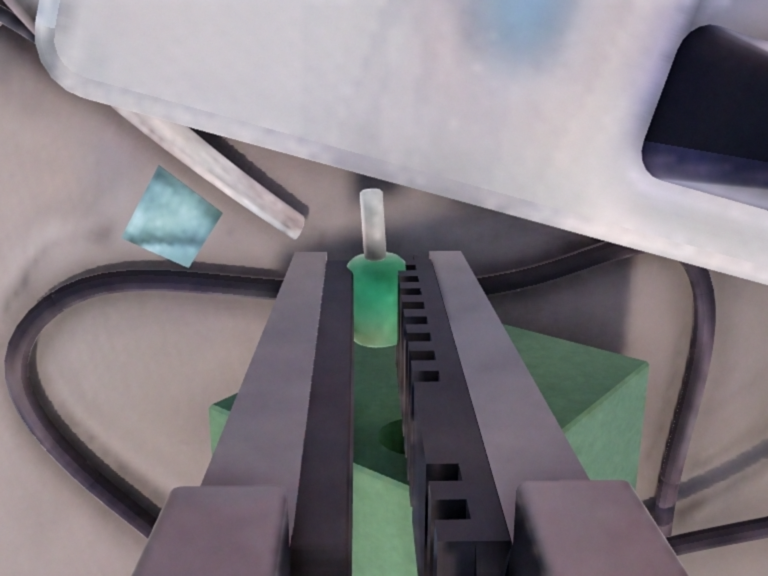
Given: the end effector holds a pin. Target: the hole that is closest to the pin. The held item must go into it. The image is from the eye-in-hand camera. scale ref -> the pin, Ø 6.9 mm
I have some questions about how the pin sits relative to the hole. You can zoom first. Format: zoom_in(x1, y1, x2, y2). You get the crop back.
zoom_in(150, 110, 550, 510)
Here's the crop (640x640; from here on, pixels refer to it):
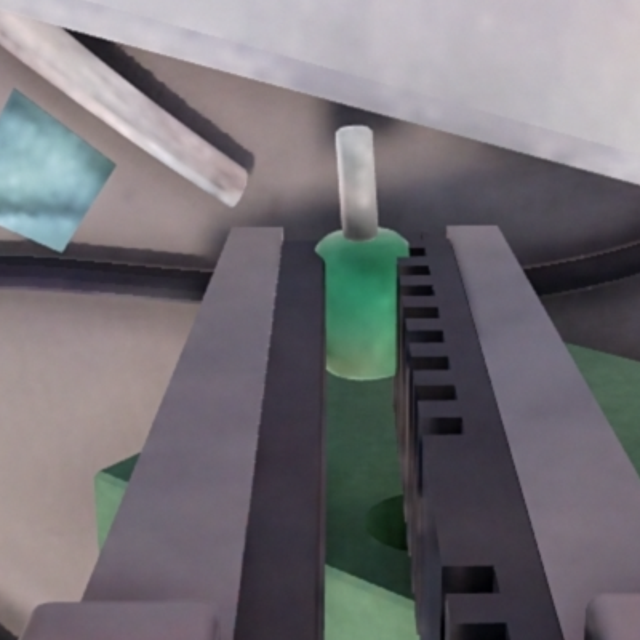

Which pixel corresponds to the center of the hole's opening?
(427, 521)

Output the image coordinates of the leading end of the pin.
(369, 364)

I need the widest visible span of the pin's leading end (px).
100

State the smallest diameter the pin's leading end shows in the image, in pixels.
37

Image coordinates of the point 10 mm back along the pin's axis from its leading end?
(360, 225)

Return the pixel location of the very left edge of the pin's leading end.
(319, 366)

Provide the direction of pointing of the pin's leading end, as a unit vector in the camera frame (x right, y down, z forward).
[0.06, 0.95, 0.32]

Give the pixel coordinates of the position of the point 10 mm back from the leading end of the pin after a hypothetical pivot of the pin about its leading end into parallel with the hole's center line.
(369, 225)

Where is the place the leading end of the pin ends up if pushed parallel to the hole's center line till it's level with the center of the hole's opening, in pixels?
(368, 492)

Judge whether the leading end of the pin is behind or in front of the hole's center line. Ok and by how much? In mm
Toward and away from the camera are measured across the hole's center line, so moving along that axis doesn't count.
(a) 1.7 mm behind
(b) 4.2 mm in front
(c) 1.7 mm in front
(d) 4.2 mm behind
d

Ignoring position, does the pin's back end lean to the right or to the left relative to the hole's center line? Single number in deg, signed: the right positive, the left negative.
-4
